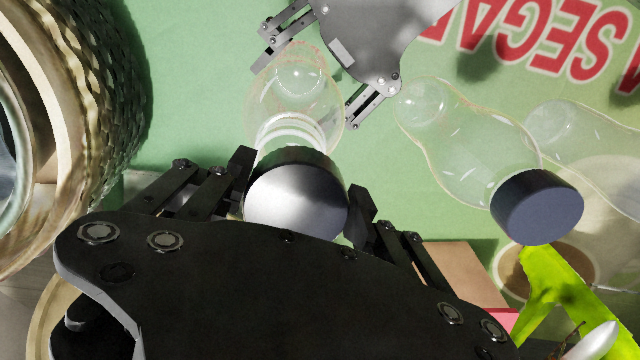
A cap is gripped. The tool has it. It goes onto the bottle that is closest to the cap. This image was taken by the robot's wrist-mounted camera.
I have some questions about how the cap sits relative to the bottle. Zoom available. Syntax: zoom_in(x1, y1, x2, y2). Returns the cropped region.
zoom_in(220, 90, 380, 250)
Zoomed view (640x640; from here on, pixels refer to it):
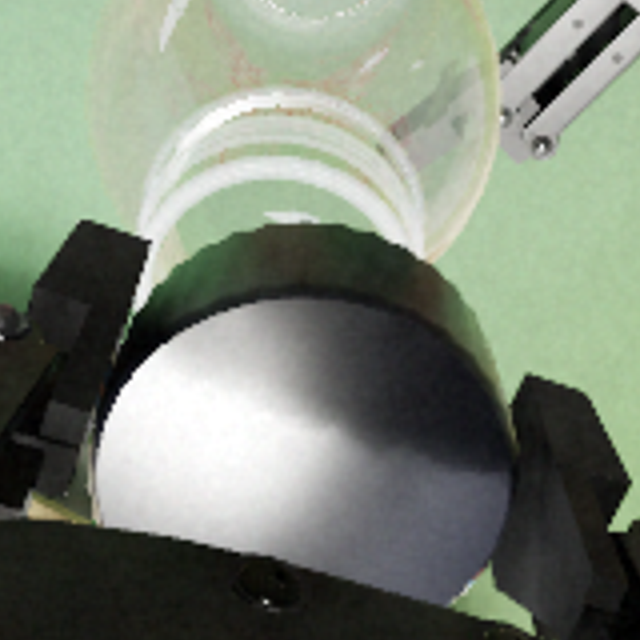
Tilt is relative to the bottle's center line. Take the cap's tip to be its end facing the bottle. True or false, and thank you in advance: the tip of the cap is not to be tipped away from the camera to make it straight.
True
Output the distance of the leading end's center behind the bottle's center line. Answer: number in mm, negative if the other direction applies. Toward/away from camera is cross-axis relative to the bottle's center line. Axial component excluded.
+3.6
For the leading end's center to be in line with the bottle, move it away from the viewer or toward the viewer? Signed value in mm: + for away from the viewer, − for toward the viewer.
-3.6
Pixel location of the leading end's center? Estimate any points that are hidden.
[307, 403]
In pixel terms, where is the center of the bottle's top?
[277, 297]
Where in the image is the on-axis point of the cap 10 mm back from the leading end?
[306, 448]
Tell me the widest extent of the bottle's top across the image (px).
292
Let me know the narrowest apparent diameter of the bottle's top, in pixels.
255
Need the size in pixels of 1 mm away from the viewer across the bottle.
7.7
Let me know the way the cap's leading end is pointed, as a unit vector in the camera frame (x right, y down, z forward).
[-0.06, -0.42, 0.91]
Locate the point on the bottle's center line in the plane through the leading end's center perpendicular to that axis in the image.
[269, 370]
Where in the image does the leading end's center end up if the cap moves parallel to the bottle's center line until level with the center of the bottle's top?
[311, 328]
